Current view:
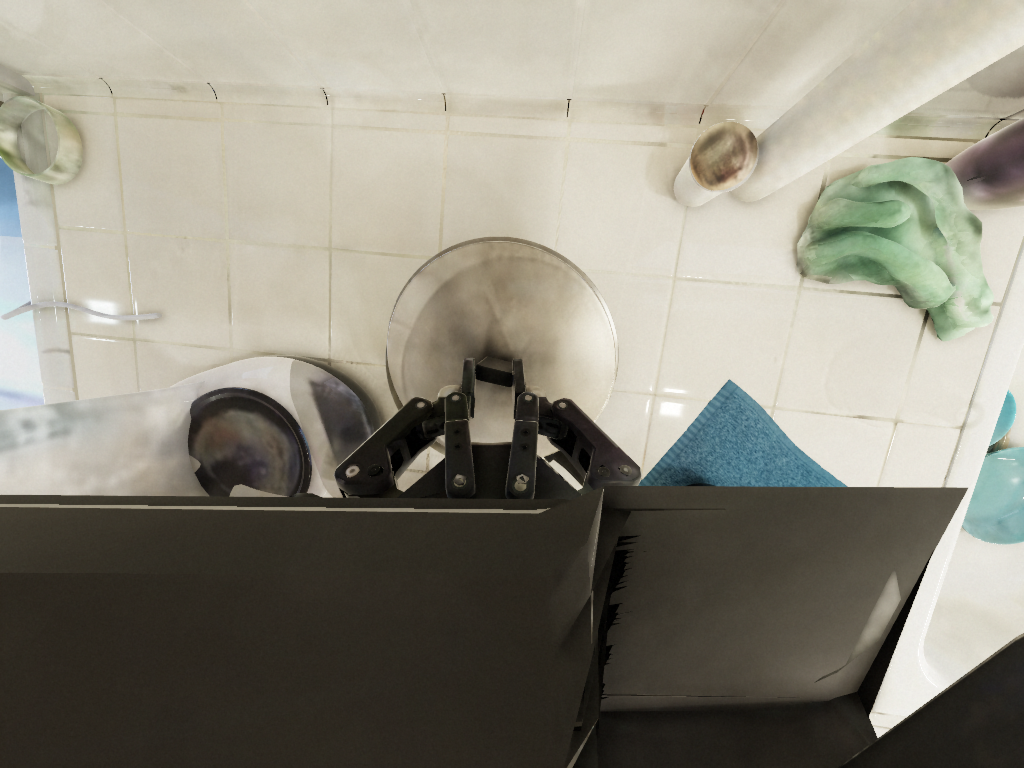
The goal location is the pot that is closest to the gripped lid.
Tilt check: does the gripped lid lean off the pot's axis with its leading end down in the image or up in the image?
Up
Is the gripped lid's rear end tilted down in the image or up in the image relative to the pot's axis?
Down
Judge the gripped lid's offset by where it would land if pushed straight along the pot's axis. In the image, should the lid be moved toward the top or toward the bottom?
Bottom
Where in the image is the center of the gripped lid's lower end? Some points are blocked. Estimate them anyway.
(500, 362)
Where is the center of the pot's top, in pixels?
(486, 366)
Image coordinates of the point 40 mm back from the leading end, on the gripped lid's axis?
(493, 377)
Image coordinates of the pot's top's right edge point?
(593, 367)
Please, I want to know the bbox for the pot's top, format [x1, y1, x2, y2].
[385, 256, 592, 466]
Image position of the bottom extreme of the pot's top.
(487, 466)
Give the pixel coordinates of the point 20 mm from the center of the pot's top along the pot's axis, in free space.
(481, 368)
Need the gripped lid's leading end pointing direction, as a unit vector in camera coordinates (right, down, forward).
[0.07, -0.32, 0.95]
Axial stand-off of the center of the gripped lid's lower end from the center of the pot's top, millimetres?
Unclear when looking along the axis: probably 0 to 28 mm. A look from the side would settle it.
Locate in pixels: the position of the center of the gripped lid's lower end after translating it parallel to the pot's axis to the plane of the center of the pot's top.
(503, 360)
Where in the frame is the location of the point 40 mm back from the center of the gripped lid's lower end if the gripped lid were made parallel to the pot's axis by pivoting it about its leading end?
(493, 367)
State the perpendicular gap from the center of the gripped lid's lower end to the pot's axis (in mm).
15.0 mm
